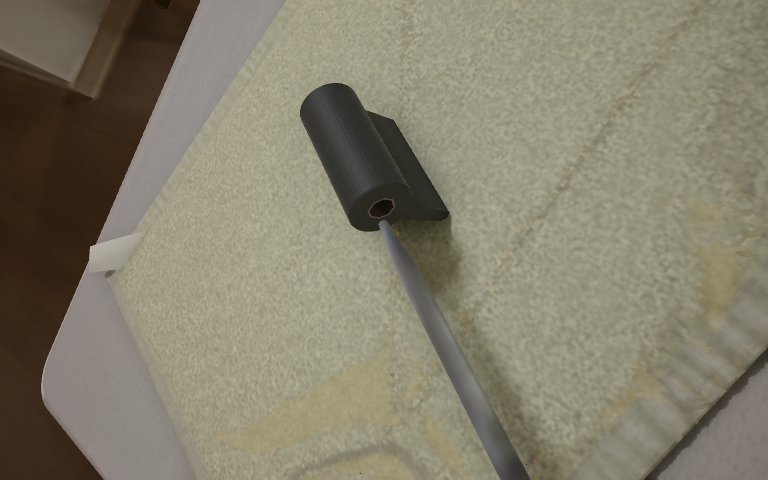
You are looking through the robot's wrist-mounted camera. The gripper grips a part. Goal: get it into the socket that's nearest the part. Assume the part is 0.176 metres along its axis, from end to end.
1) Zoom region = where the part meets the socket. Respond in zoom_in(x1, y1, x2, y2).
zoom_in(310, 160, 470, 320)
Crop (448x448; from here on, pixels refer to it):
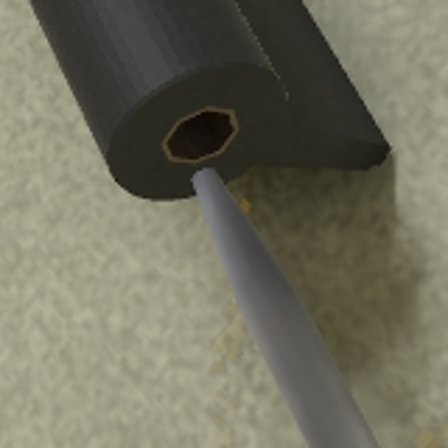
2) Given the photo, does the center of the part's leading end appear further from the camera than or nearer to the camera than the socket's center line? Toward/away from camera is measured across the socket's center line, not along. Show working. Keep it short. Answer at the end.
Leading end at x=202, y=174, socket at x=200, y=136
Gap along the axis ≈ 7.3 mm
Pushed straight in, it lands at x=176, y=124
Its miss has a component of 21.5 px nearer to the camera
Scale that way ≈ 5.5 px/mm
Offset = 21.5 / 5.5 = 3.9 mm
Answer: Nearer
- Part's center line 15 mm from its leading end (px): x=257, y=283
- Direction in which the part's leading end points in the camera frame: [-0.37, -0.75, 0.55]
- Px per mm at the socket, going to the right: 9.1
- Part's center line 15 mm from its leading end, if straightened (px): x=258, y=282
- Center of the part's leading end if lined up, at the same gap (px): x=225, y=185
